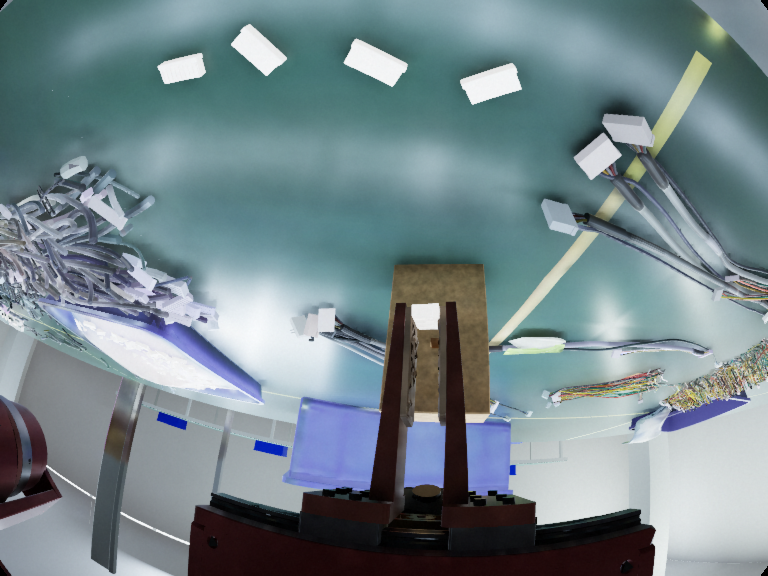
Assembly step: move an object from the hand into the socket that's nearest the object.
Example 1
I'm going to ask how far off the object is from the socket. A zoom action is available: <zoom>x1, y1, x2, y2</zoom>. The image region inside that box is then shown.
<zoom>370, 250, 520, 400</zoom>
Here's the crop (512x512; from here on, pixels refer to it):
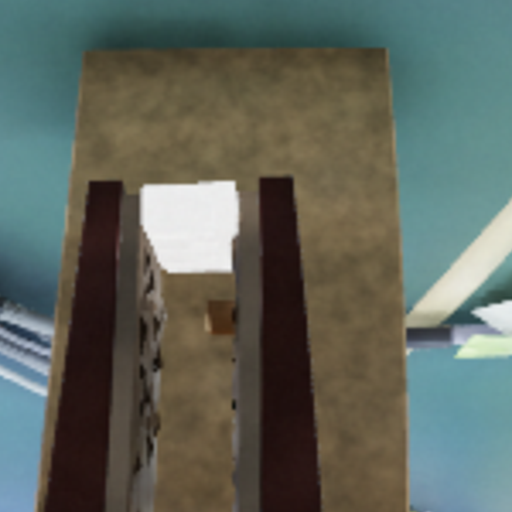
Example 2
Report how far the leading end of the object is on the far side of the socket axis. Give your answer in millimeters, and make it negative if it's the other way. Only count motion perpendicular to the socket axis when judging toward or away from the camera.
-8.1
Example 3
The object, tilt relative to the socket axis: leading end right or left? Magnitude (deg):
right, 2 degrees
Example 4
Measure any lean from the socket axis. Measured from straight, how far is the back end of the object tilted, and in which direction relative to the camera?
13°, toward the camera
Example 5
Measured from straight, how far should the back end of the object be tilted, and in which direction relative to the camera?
13°, away from the camera
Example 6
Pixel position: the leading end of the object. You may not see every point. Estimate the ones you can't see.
(200, 251)
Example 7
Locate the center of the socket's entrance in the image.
(239, 317)
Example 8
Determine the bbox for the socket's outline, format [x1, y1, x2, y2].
[205, 300, 273, 335]
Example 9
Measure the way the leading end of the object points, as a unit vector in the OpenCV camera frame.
[0.19, 0.33, 0.93]
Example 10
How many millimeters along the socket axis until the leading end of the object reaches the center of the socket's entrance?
40.7 mm
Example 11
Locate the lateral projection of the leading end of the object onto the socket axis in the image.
(235, 188)
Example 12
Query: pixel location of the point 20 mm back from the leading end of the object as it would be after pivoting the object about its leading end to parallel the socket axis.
(192, 165)
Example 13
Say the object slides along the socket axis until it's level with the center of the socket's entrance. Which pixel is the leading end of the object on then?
(211, 369)
